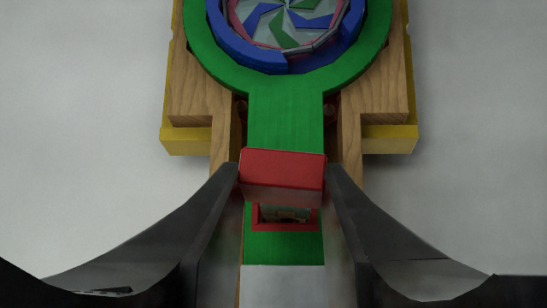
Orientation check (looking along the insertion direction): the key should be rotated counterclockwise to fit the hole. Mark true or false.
True

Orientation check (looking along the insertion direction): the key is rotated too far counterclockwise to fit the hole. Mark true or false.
False

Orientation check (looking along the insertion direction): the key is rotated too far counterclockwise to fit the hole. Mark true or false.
False

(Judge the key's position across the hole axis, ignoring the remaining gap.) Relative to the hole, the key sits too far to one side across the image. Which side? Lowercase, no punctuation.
right

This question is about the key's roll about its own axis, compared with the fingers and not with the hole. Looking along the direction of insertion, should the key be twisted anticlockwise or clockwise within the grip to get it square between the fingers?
anticlockwise

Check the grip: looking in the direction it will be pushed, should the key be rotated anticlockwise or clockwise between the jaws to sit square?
It should be rotated anticlockwise between the jaws.

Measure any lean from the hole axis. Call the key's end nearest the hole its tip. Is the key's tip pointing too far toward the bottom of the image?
No

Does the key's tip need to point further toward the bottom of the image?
Yes
